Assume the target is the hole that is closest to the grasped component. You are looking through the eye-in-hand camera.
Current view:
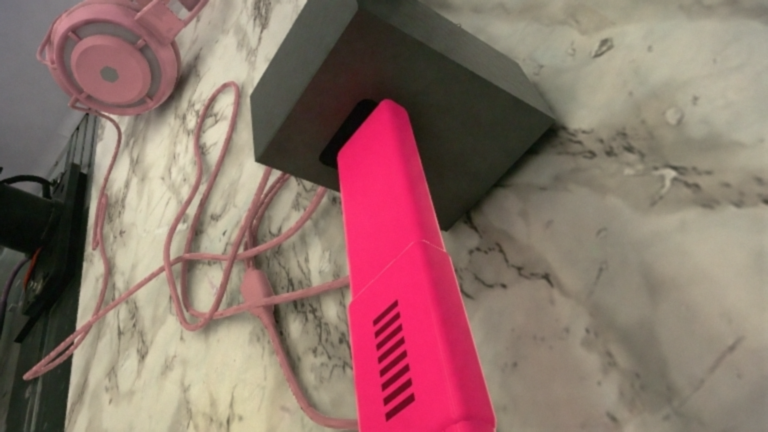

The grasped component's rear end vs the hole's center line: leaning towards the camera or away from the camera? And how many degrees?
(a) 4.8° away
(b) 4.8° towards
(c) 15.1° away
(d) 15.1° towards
b

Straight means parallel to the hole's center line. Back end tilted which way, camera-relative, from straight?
Toward the camera.

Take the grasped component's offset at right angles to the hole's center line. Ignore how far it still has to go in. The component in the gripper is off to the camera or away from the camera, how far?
To the camera, 3.0 mm.

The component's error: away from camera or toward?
Toward the camera.

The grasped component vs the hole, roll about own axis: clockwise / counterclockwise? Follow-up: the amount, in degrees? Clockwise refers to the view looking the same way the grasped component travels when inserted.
3.6° clockwise

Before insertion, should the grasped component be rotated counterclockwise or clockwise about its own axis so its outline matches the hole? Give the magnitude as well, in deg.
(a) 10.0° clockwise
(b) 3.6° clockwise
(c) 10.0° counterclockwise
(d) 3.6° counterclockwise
d

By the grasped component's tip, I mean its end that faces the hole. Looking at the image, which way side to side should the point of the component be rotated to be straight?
Left

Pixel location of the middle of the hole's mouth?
(353, 136)

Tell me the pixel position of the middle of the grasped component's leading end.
(370, 130)

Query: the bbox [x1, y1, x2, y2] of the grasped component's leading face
[335, 93, 407, 164]

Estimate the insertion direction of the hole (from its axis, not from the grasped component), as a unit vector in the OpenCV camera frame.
[-0.20, -0.70, 0.68]

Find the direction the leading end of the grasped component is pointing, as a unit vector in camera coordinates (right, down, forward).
[-0.12, -0.66, 0.74]

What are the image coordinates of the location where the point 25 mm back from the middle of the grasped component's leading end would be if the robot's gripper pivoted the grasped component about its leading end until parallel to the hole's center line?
(387, 187)

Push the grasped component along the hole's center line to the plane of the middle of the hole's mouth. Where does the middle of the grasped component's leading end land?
(368, 123)
